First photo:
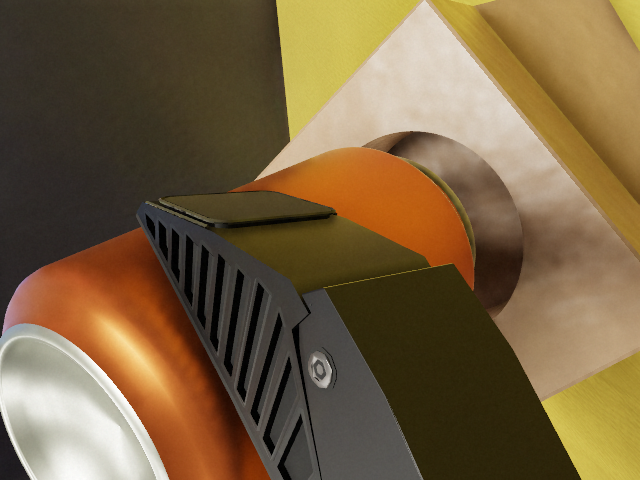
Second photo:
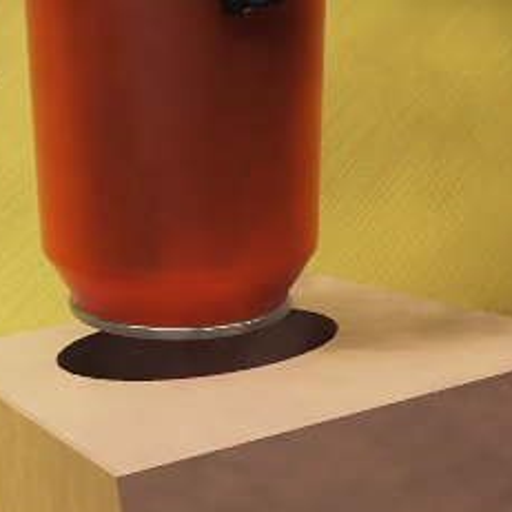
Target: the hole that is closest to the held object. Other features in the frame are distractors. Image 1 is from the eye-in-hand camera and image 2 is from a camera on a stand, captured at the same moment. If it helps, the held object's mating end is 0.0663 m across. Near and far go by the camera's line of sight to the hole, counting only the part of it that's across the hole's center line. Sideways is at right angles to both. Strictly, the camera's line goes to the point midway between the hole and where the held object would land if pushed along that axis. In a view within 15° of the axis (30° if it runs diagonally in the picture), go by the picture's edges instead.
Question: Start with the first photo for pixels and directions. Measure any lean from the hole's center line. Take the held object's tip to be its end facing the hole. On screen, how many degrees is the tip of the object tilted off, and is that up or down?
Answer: 4°, up
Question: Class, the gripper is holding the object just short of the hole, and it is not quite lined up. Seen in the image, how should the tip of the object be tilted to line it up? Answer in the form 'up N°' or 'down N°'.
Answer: down 4°
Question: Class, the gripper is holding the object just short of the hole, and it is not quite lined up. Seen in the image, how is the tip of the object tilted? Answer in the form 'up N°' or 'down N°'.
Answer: up 4°
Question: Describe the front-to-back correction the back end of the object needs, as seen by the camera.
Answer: Leaning toward the camera
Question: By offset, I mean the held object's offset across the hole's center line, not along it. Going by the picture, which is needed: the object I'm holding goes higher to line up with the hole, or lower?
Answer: lower
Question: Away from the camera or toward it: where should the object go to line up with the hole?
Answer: Toward it
